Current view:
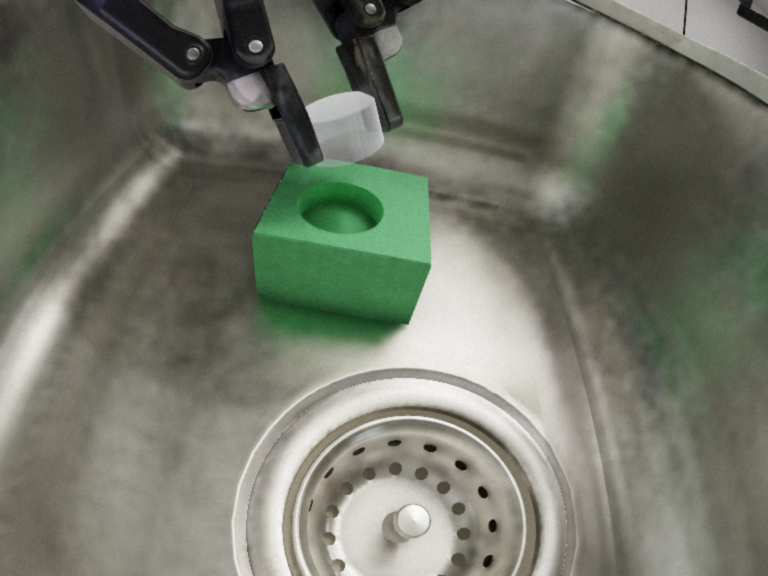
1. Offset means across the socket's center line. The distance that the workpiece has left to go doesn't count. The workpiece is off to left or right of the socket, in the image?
Left

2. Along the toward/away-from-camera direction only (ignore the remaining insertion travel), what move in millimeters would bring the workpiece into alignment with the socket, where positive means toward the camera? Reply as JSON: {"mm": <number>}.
{"mm": 13.4}

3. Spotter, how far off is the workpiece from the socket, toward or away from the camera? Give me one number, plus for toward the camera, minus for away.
-13.4 mm

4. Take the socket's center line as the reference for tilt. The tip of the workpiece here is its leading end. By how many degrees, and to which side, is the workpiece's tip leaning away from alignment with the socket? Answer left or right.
22 degrees, right

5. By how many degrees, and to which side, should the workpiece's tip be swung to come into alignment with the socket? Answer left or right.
22 degrees, left
